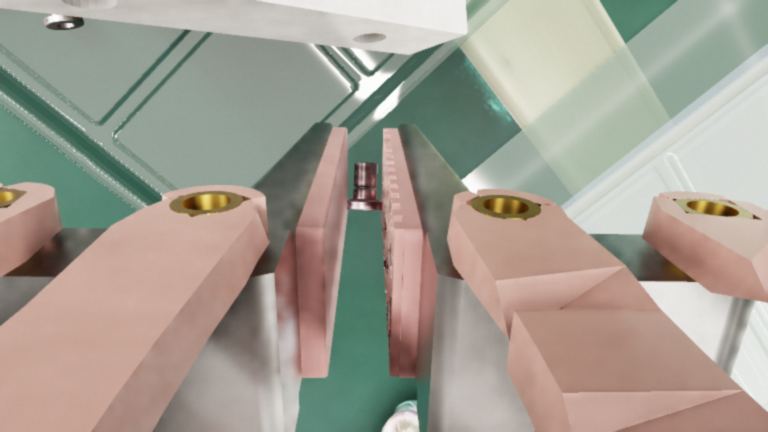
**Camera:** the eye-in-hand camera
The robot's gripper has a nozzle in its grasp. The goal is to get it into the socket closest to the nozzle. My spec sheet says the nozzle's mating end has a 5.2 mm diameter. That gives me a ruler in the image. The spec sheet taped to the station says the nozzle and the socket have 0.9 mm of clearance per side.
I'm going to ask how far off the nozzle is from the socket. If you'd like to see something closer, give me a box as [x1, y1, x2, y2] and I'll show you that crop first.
[220, 10, 510, 300]
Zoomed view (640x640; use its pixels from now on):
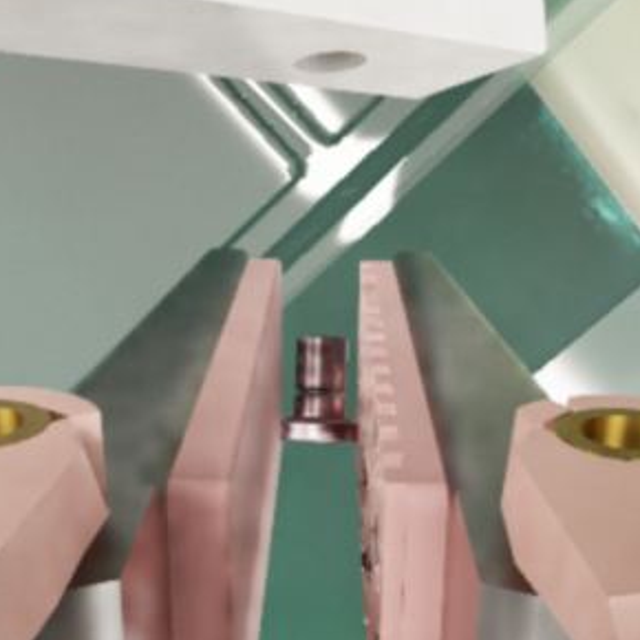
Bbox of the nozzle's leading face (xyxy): [296, 335, 348, 341]
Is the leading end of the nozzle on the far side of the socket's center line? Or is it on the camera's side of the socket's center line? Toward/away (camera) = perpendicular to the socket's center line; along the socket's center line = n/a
Far side
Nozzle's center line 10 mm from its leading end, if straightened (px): (331, 438)
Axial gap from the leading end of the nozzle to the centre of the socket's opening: 2.6 cm
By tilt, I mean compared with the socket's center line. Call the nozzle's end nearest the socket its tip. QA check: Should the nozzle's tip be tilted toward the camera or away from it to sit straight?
The tip should be tilted 5° toward the camera.
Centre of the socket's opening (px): (330, 62)
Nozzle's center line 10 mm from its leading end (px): (319, 439)
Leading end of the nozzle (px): (322, 338)
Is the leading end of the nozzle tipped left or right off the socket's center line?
Right
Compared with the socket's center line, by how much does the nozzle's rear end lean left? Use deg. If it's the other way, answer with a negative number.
7
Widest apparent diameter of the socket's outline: 74 px
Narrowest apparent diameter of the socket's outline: 20 px
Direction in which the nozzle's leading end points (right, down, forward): [0.03, -1.00, 0.00]
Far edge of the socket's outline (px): (330, 72)
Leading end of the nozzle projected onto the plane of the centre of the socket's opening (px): (299, 74)
